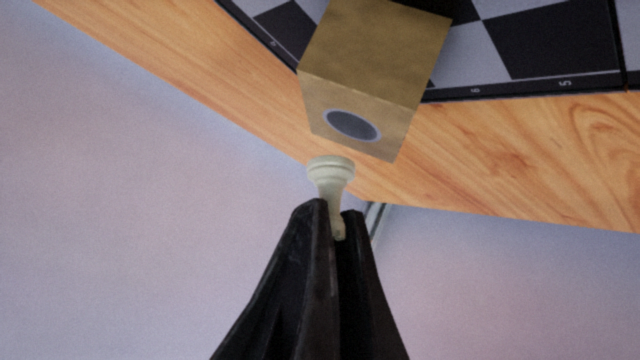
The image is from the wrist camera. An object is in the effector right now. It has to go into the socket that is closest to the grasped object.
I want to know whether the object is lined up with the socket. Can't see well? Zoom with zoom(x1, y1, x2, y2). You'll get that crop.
zoom(240, 50, 450, 260)
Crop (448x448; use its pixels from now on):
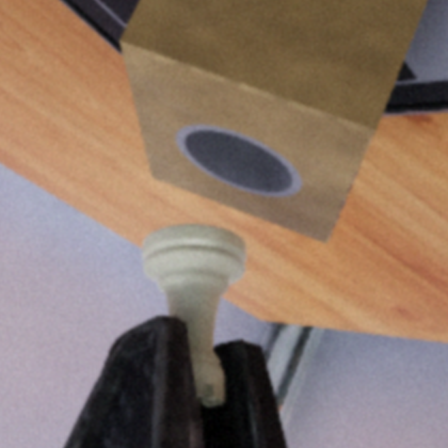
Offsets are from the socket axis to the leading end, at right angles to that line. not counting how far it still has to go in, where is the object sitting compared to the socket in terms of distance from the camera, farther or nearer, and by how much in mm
nearer, 6 mm
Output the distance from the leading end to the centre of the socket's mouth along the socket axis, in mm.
19 mm
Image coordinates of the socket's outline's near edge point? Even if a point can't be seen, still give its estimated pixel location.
(247, 140)
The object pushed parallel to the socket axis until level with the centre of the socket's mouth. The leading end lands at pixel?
(236, 149)
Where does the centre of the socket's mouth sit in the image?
(237, 162)
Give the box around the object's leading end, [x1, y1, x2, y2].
[143, 223, 246, 262]
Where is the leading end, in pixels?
(194, 244)
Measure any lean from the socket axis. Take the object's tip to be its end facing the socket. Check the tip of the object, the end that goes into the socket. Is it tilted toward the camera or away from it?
Away from it
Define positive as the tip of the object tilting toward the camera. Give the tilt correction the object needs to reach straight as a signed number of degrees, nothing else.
9
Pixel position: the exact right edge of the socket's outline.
(291, 185)
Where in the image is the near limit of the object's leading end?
(200, 223)
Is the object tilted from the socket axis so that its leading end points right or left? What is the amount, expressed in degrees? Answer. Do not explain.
left, 20°
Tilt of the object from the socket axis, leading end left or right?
left
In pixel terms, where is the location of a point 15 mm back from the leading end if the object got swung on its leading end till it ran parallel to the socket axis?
(159, 323)
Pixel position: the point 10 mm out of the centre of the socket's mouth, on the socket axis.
(217, 210)
